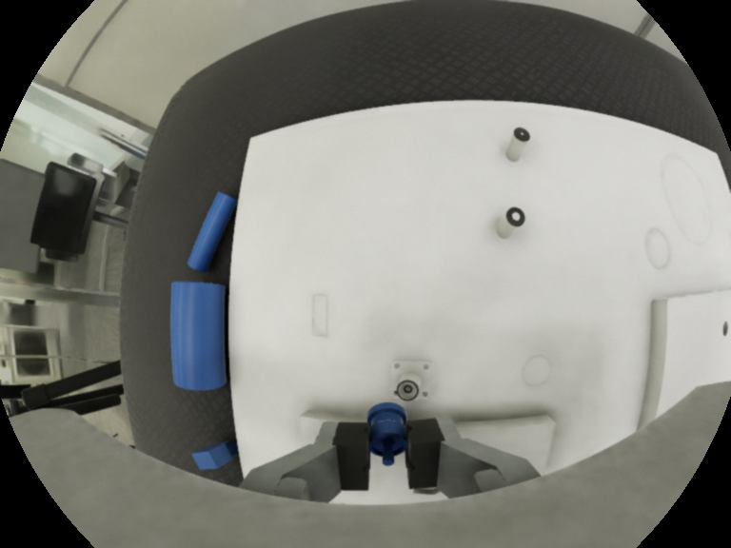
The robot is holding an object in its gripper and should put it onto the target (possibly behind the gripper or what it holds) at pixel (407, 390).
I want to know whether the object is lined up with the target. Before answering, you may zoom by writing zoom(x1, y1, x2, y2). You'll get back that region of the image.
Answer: zoom(310, 340, 460, 490)
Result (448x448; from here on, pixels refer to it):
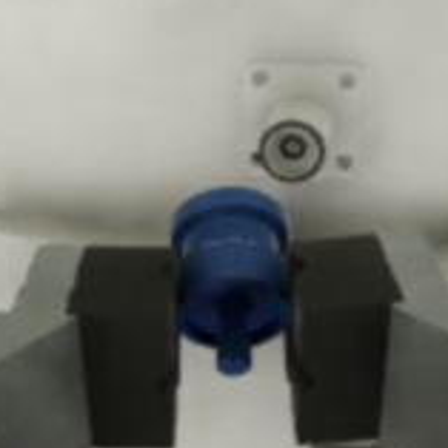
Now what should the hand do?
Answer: Tilt the object's rear end 18° left and 17° towards the camera, pivoting on its leading end. Move the object 3.6 mm right and 10.5 mm towards the camera. Then guide it straight on.
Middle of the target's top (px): (291, 152)
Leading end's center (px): (229, 226)
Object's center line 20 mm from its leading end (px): (233, 352)
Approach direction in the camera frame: [0.25, 0.12, 0.96]
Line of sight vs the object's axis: 45°
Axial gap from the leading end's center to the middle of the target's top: 4.6 mm
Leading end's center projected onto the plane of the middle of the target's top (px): (235, 213)
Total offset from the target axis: 11.1 mm
